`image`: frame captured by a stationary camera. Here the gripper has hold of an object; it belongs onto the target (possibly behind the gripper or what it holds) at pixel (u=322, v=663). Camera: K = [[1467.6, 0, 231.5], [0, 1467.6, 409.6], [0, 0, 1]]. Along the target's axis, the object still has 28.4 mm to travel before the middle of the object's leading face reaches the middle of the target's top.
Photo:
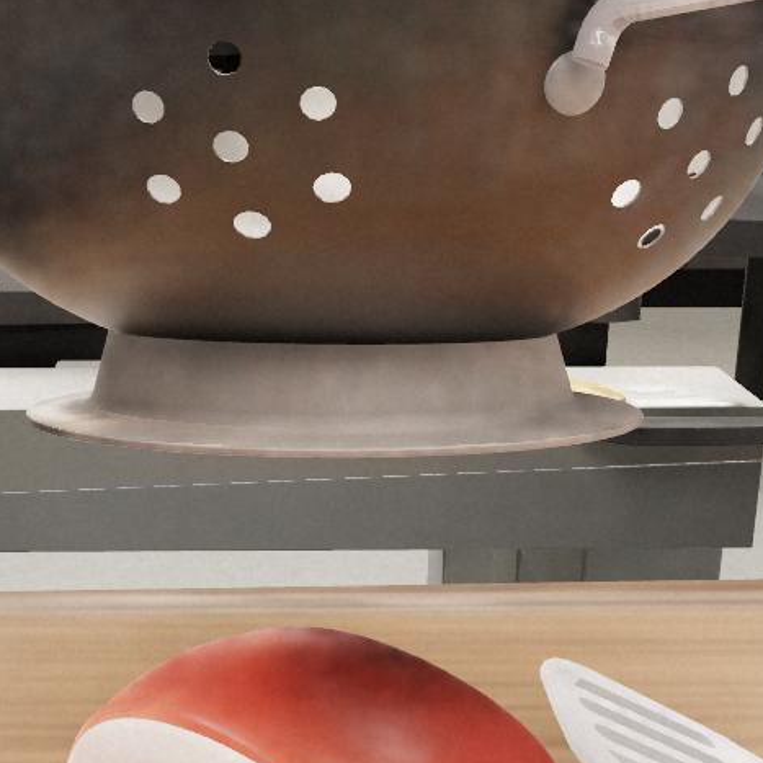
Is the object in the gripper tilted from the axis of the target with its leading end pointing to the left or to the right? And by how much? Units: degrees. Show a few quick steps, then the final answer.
Leading end at (330, 416)
30 mm back along its center line: (334, 112)
If it were straight, that would be at (337, 112)
The difference has a component of 3.6 px to the left
At about 10.44 px/mm, that's 3.6 / 10.44 = 0.3 mm
Its tail end leans asin(0.3 / 30) = 1° that way, so its leading end points to the right
=> right, 1°

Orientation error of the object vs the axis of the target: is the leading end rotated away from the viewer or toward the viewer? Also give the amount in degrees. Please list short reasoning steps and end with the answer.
If it were straight, the object would be seen about 73° from end-on
It's seen about 83° from end-on
Its tail end leans 83 - 73 = 10° away from the viewer, so its leading end points toward the viewer
=> toward, 10°

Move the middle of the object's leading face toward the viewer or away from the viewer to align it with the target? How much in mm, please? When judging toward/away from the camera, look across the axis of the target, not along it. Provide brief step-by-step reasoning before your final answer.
Leading end at (330, 416), target at (322, 663)
Gap along the axis ≈ 28.4 mm
Pushed straight on, it lands at (323, 673)
Its miss has a component of 10.1 px toward the viewer
Scale that way ≈ 4.29 px/mm
Offset = 10.1 / 4.29 = 2.4 mm
=> away, 2.4 mm
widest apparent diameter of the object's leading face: 616 px
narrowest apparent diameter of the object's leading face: 75 px
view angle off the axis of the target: 63°
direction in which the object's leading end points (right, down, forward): [-0.01, 0.99, 0.11]
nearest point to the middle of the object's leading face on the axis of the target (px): (328, 410)
